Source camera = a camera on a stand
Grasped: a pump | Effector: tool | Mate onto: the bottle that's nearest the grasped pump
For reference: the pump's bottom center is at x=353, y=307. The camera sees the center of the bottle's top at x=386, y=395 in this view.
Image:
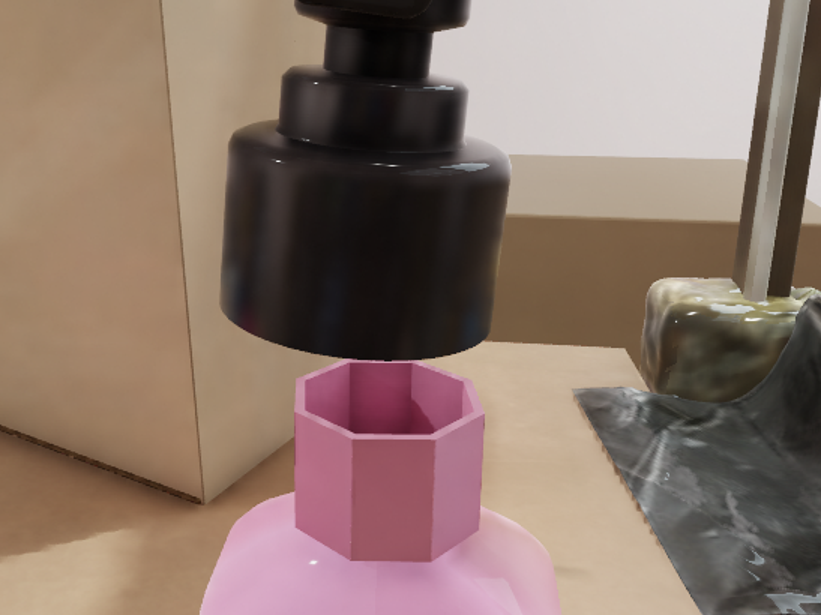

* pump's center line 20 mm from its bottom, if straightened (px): x=355, y=156
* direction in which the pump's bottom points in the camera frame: [-0.07, 0.97, 0.24]
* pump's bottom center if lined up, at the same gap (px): x=388, y=271
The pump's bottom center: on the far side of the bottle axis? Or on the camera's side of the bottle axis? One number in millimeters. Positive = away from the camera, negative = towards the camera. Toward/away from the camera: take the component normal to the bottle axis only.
-15.5
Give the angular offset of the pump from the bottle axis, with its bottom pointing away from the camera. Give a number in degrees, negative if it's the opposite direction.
-1
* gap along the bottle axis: 19.8 mm
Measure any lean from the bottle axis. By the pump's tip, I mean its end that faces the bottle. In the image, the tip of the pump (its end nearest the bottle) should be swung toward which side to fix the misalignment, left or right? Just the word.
right
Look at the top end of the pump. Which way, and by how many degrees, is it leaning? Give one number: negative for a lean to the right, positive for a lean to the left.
-4°
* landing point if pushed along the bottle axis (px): x=352, y=444
